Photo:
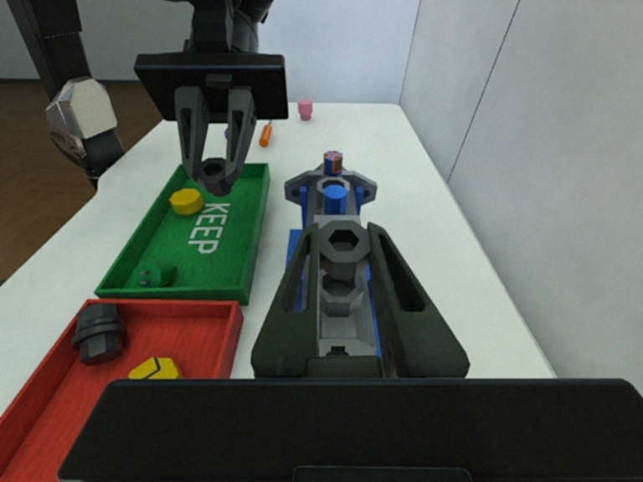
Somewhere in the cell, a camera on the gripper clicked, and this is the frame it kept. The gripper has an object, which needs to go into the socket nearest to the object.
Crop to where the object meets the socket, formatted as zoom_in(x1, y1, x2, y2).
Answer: zoom_in(290, 220, 390, 320)
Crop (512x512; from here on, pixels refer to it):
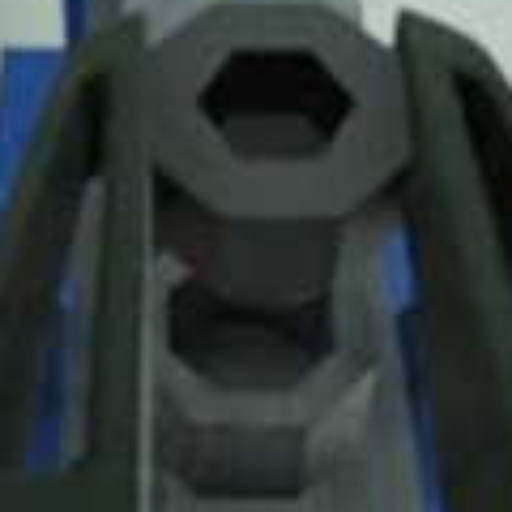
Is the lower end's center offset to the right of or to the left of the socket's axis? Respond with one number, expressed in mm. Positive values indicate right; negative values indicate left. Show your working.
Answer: Lower end at (262, 237), socket at (250, 320)
Gap along the axis ≈ 13.5 mm
Pushed straight in, it lands at (254, 318)
Its miss has a component of 4.2 px right
Scale that way ≈ 9.37 px/mm
Offset = 4.2 / 9.37 = 0.4 mm
Answer: 0.4
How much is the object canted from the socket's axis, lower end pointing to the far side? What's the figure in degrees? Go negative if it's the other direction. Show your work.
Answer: Lower end at (262, 237)
20 mm back along its center line: (275, 109)
If it were straight, that would be at (276, 93)
The difference has a component of 15.1 px to the near side
At about 7.92 px/mm, that's 15.1 / 7.92 = 1.9 mm
Its upper end leans asin(1.9 / 20) = 5° that way, so its lower end points to the far side
Answer: 5
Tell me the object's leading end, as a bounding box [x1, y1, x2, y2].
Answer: [178, 169, 346, 310]
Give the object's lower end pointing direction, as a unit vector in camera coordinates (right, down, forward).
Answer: [0.00, 0.64, 0.77]
